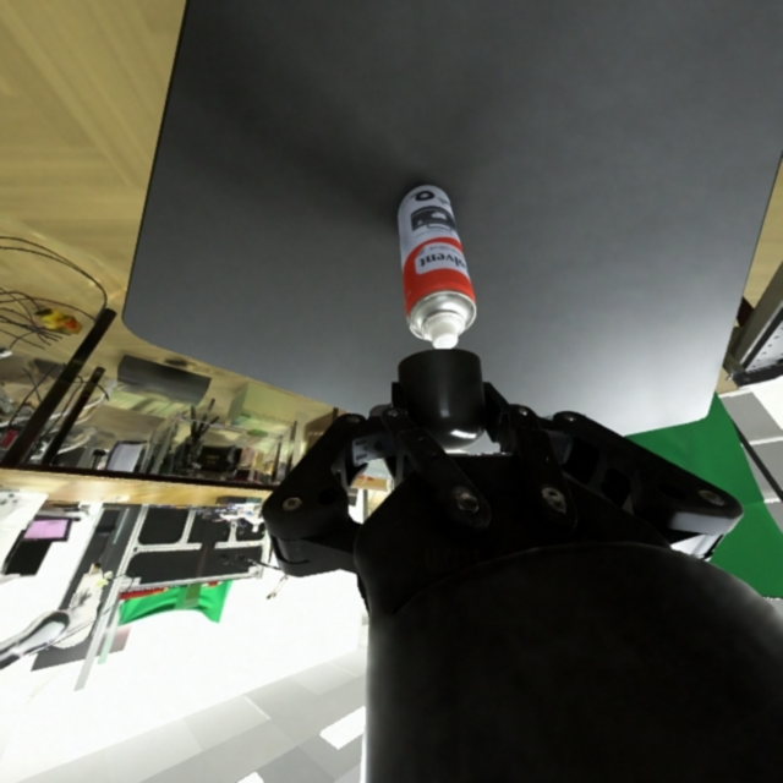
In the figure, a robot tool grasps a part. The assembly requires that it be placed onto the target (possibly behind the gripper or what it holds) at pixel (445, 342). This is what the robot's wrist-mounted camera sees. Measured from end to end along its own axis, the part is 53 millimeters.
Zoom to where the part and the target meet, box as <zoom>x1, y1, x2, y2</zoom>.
<zoom>350, 250, 560, 460</zoom>
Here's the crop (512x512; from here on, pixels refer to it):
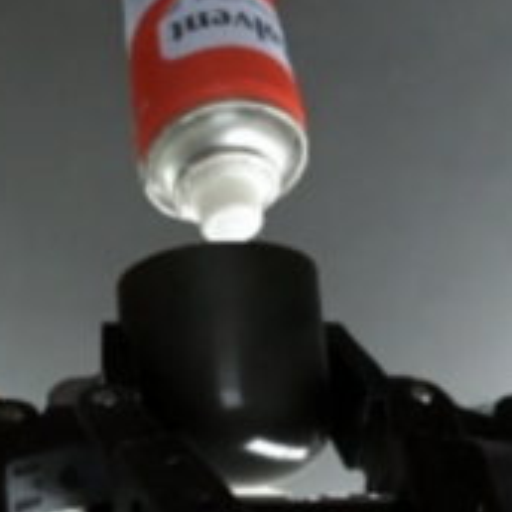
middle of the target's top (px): (232, 227)
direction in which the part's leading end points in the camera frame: [-0.01, -0.95, 0.30]
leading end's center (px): (214, 284)
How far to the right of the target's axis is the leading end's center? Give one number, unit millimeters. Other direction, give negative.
-7.0
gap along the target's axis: 23.1 mm
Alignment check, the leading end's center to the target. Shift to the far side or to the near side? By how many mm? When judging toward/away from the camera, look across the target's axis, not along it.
7.3 mm to the far side
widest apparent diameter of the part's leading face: 201 px
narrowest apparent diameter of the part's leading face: 76 px
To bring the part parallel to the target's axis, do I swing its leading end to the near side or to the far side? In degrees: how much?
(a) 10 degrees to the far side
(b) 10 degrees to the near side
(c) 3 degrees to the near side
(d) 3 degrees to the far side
a
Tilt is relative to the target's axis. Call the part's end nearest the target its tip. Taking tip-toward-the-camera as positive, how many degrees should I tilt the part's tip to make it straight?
-10 degrees
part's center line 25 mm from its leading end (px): (221, 375)
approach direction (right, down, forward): [-0.03, -0.88, 0.48]
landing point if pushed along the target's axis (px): (205, 216)
